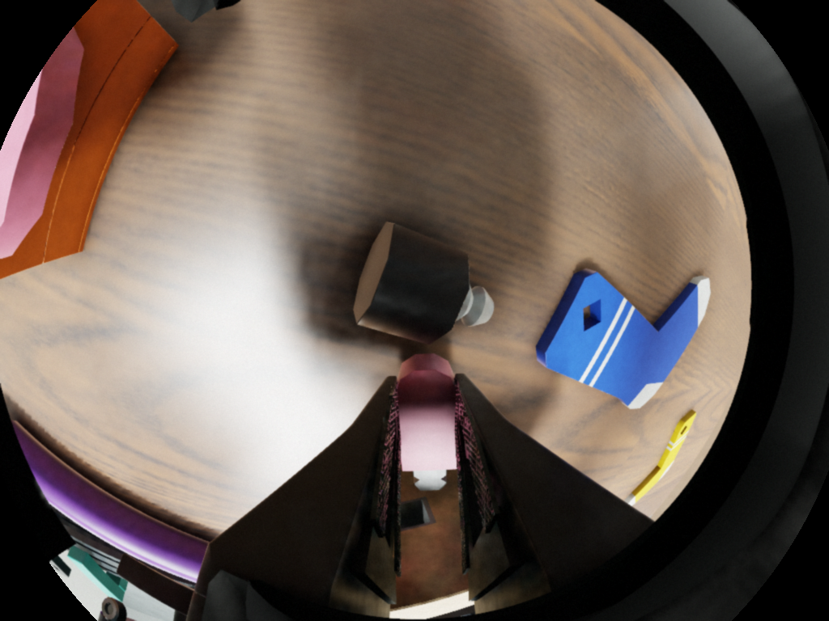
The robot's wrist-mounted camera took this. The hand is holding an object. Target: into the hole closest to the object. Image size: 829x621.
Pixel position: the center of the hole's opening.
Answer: (401, 516)
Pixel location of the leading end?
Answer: (430, 486)
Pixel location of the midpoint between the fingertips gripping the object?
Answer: (426, 388)
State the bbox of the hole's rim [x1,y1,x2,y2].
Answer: [373, 499, 430, 533]
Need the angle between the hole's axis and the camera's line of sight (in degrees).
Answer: 32 degrees
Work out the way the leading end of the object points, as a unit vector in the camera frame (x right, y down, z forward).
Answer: [0.06, 0.95, 0.30]
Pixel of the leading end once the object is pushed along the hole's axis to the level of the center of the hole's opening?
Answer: (431, 499)
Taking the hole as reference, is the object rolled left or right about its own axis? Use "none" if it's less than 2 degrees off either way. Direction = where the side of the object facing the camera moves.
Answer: Left
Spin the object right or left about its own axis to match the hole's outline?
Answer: Right
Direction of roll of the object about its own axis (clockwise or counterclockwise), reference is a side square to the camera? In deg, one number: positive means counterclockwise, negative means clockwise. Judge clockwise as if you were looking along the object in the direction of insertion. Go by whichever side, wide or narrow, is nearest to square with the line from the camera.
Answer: -1
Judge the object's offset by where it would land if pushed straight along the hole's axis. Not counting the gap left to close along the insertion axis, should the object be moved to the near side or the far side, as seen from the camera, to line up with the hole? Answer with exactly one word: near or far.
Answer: near
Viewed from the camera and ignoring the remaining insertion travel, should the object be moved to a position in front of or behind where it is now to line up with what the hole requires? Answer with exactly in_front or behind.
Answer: in_front
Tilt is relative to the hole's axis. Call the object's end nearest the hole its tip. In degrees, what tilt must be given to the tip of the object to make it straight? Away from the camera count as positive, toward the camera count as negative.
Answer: +2°
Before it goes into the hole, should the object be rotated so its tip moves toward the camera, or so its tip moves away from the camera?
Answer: It should be rotated so its tip moves away from the camera.
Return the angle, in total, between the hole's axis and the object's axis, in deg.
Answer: 2 degrees
